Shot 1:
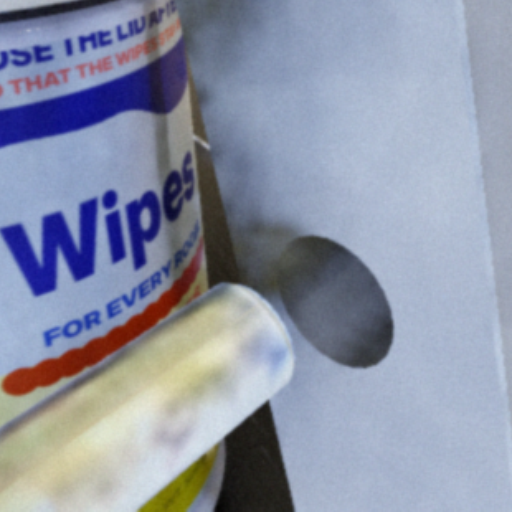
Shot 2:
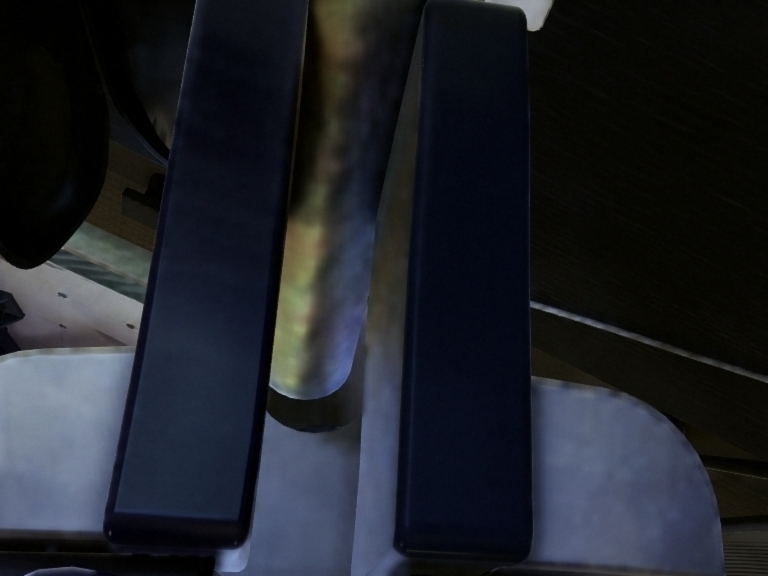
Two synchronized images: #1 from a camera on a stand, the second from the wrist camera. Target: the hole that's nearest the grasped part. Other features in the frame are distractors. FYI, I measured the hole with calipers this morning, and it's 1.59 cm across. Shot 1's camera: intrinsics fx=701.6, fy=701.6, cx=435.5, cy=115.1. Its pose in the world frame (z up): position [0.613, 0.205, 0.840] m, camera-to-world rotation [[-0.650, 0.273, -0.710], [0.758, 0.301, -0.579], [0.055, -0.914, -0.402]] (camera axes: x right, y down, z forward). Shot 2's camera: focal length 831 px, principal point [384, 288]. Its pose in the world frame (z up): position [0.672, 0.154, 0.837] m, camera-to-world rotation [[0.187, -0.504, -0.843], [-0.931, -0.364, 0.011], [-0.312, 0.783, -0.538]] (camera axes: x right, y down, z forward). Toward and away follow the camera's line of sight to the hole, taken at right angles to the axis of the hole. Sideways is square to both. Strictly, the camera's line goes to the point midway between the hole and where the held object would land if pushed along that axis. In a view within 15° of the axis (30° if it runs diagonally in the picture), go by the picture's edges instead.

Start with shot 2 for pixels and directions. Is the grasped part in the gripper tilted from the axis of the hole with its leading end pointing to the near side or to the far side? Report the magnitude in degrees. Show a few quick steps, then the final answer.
Leading end at [304, 363]
30 mm back along its center line: [330, 190]
If it were straight, that would be at [290, 201]
The difference has a component of 10.6 px to the far side
At about 8.59 px/mm, that's 10.6 / 8.59 = 1.2 mm
Its tail end leans asin(1.2 / 30) = 2° that way, so its leading end points to the near side
=> Near side, 2°

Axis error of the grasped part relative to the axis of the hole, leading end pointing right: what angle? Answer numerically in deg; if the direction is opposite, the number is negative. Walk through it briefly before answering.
Leading end at [304, 363]
30 mm back along its center line: [330, 190]
If it were straight, that would be at [290, 201]
The difference has a component of 41.1 px right
At about 11.18 px/mm, that's 41.1 / 11.18 = 3.7 mm
Its tail end leans asin(3.7 / 30) = 7° that way, so its leading end points left
=> -7

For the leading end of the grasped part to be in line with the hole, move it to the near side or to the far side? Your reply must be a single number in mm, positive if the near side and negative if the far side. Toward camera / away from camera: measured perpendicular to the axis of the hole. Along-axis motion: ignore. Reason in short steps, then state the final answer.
Shot 2: leading end at [304, 363], hole at [316, 376]
Shot 1: leading end at [259, 328], hole at [332, 302]
Let g be the gap along the axis, d the offset away from shot 2's camera, and s the offset to the right in shot 2
s ≈ -1.4 mm
In shot 2 it looks 1.7 mm out along the axis: 0.46 g + 0.89 d + 0.01 s = 1.7
In shot 1 it looks 6.6 mm out along the axis: 0.8 g + 0.27 d + 0.54 s = 6.6
Solving: g = 10.4 mm, d = -3.4 mm
=> -3.4
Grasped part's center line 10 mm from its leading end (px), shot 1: [165, 397]
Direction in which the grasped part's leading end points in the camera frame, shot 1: [0.60, -0.37, 0.71]
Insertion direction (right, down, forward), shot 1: [0.52, -0.32, 0.79]
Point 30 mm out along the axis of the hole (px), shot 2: [307, 239]
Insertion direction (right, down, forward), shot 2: [-0.04, 0.56, 0.83]
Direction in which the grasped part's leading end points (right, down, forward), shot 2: [-0.16, 0.59, 0.79]
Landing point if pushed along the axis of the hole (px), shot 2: [307, 401]
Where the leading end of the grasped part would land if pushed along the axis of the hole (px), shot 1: [330, 273]

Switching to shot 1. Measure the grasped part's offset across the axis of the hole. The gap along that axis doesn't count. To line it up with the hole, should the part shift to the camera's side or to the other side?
the other side
